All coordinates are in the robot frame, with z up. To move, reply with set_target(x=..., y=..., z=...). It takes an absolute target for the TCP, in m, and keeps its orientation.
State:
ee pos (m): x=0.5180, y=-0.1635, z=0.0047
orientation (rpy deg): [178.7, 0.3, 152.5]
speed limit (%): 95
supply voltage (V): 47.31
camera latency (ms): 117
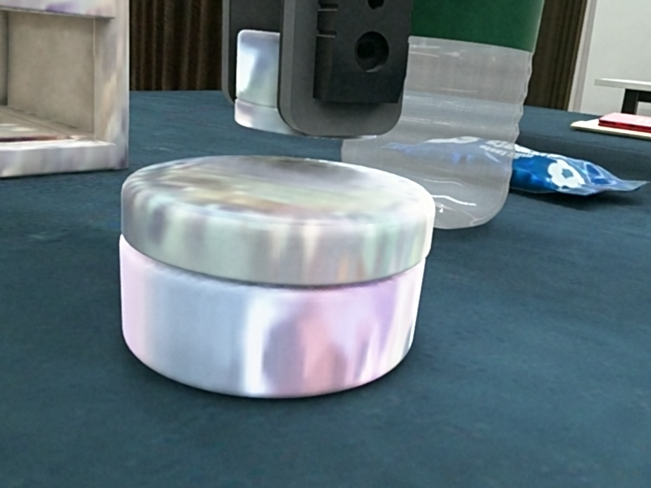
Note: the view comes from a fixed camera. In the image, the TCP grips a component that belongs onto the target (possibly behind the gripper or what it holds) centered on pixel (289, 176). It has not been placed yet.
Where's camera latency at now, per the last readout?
117 ms

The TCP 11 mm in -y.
set_target(x=0.5180, y=-0.1745, z=0.0047)

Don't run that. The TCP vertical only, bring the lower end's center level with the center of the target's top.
set_target(x=0.5180, y=-0.1635, z=-0.0031)
